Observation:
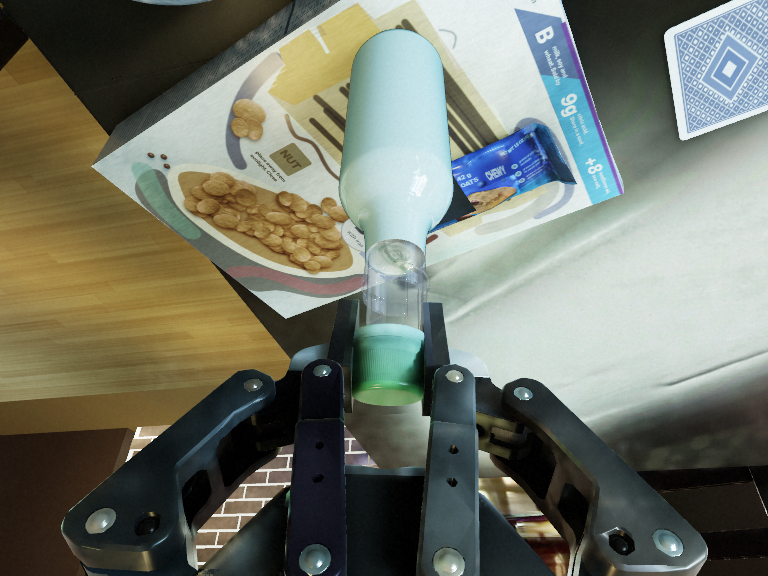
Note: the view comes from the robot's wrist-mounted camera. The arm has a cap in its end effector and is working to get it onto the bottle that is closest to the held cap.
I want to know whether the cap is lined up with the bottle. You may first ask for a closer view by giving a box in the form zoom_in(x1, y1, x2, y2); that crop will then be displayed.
zoom_in(330, 280, 450, 400)
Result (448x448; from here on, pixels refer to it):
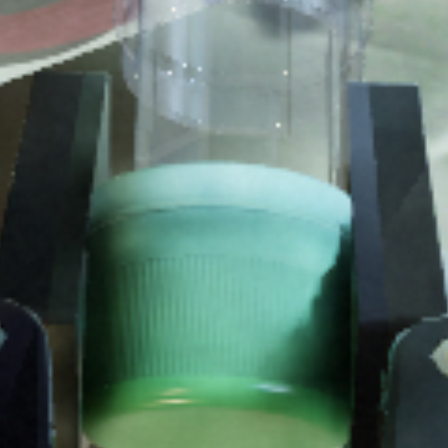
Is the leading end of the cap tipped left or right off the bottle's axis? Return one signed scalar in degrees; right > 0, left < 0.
0
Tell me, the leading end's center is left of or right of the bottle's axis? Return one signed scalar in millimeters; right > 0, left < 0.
-1.8
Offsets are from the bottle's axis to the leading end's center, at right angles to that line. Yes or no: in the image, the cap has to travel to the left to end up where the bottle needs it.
No
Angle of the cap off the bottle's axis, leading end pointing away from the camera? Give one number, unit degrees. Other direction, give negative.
-10
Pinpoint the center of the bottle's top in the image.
[240, 186]
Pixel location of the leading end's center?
[220, 214]
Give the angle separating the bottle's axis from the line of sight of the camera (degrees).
58
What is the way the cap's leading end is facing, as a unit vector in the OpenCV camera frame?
[0.03, -0.89, 0.45]
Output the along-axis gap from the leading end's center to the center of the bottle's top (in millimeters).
2.6
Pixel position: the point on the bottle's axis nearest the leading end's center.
[240, 210]
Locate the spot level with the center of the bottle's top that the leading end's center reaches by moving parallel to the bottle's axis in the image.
[221, 190]
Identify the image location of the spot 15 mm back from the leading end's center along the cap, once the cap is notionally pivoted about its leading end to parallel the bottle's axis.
[217, 365]
